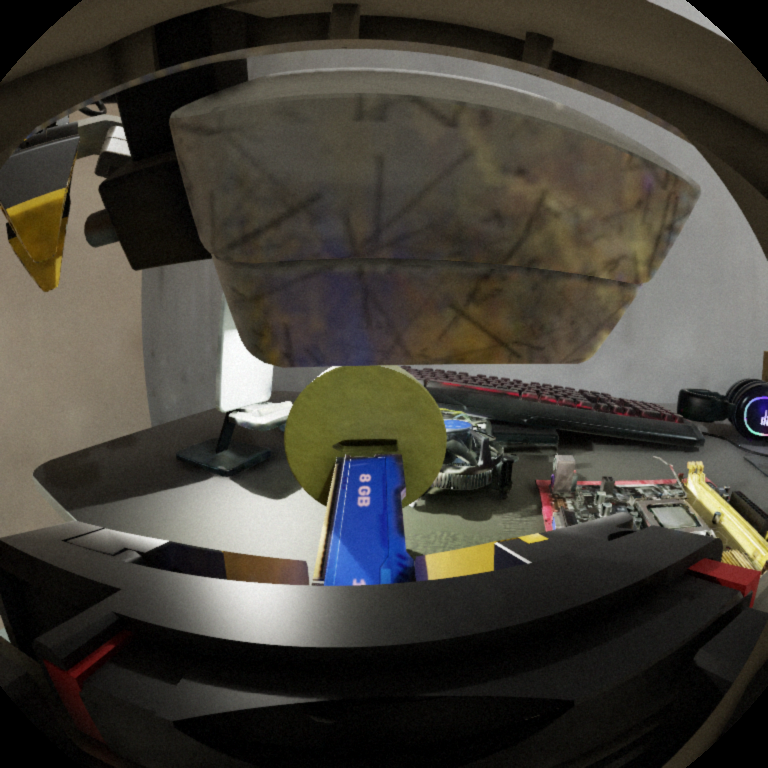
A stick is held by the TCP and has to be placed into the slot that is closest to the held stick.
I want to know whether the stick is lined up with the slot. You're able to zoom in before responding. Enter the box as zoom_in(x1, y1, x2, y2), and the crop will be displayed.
zoom_in(240, 420, 480, 660)
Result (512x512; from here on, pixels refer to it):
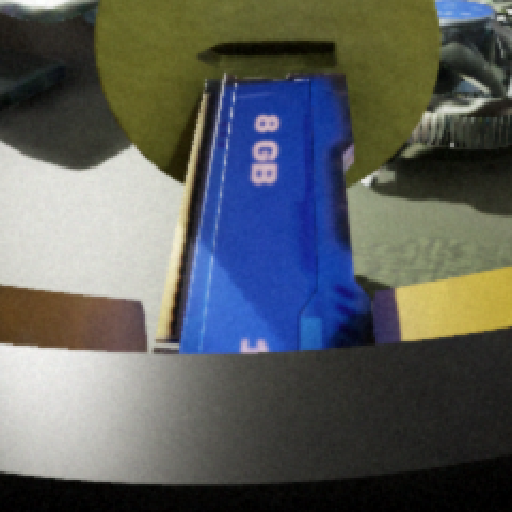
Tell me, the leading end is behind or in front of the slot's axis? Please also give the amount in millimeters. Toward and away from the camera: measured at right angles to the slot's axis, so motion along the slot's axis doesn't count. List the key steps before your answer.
Leading end at (275, 81), slot at (267, 55)
Gap along the axis ≈ 2.3 mm
Pushed straight in, it lands at (275, 77)
Its miss has a component of 21.9 px away from the viewer
Scale that way ≈ 3.88 px/mm
Offset = 21.9 / 3.88 = 5.6 mm
So: 5.6 mm behind
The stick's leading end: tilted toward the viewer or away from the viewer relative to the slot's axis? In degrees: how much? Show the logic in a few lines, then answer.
Leading end at (275, 81)
50 mm back along its center line: (268, 224)
If it were straight, that would be at (274, 184)
The difference has a component of 42.3 px away from the viewer
At about 4.73 px/mm, that's 42.3 / 4.73 = 8.9 mm
Its rear end leans asin(8.9 / 50) = 10° that way, so its leading end points toward the viewer
So: 10° toward
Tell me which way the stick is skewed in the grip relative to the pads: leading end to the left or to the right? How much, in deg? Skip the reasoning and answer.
4° right
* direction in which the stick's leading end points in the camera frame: [-0.01, -0.33, 0.95]
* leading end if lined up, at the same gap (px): (266, 59)
